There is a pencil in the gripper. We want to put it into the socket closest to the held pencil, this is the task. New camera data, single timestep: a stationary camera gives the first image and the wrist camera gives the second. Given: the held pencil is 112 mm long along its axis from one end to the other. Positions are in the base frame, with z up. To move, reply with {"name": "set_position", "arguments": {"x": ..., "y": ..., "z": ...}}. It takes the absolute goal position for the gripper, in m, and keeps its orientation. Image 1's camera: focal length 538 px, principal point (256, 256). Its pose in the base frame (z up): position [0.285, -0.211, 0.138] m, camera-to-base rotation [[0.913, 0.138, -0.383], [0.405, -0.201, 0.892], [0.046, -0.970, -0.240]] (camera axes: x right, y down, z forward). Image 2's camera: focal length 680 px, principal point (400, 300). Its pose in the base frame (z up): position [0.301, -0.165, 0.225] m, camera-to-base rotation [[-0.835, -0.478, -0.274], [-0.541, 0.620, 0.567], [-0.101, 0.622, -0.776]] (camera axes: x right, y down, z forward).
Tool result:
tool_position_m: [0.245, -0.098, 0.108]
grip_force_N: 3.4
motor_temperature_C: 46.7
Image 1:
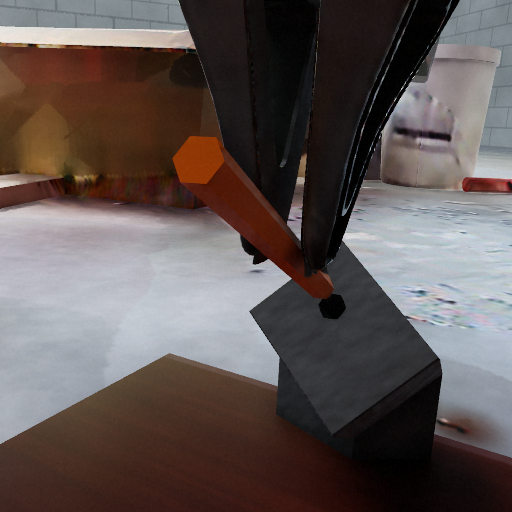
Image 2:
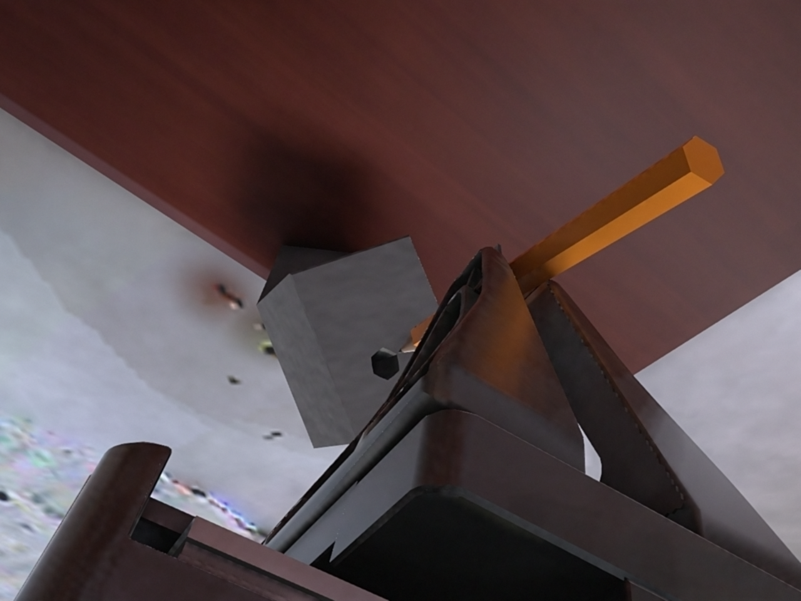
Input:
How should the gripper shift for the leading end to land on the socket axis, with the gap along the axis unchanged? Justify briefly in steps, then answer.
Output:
Now at [0.245, -0.098, 0.108]
Move by [-0.003, 0.000, 0.000]
x: 0.245 - 0.003 = 0.242
y: -0.098 + 0.000 = -0.098
z: 0.108 + 0.000 = 0.108
Answer: {"name": "set_position", "arguments": {"x": 0.242, "y": -0.098, "z": 0.108}}
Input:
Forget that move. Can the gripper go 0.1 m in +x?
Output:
{"name": "set_position", "arguments": {"x": 0.345, "y": -0.098, "z": 0.108}}
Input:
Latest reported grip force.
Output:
3.4 N
